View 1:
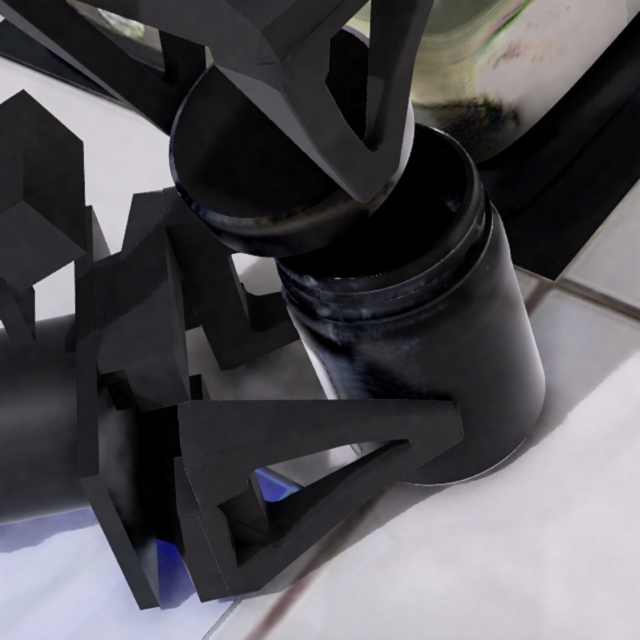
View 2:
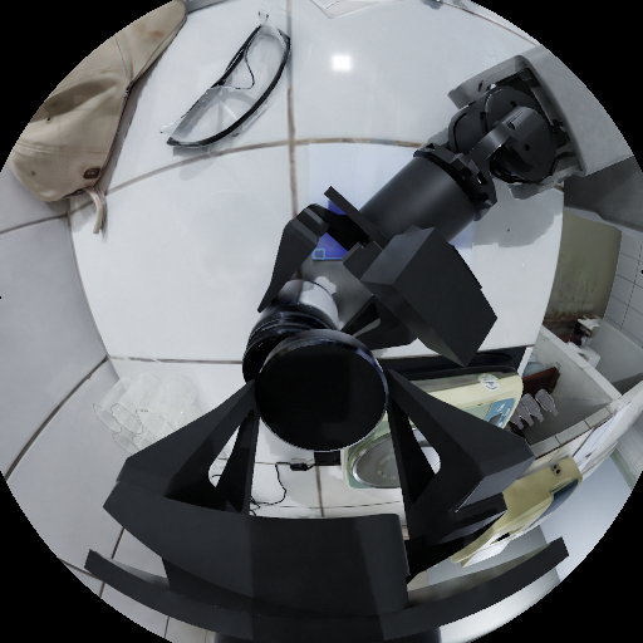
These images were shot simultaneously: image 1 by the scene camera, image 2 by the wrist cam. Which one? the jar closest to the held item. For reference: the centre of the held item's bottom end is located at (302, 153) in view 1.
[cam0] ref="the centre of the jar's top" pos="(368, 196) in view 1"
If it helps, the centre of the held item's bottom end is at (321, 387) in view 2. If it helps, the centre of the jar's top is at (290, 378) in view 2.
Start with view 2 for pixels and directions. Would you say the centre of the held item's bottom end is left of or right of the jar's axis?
right

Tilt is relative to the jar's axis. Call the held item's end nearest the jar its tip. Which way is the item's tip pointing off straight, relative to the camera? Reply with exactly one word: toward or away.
away
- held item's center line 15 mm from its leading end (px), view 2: (321, 402)
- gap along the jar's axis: 10.8 mm
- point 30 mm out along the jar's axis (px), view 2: (283, 417)

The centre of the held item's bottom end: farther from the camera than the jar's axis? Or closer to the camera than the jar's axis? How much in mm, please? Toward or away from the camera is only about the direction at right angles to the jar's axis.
closer, 4.7 mm

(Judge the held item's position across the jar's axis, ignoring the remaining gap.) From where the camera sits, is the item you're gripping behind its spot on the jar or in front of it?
In front
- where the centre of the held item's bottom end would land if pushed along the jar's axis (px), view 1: (313, 180)
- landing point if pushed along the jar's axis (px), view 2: (321, 374)

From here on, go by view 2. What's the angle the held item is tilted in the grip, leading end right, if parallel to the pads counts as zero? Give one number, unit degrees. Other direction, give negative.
0
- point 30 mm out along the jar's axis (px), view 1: (339, 116)

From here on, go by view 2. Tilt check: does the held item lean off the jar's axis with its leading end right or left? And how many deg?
right, 1°
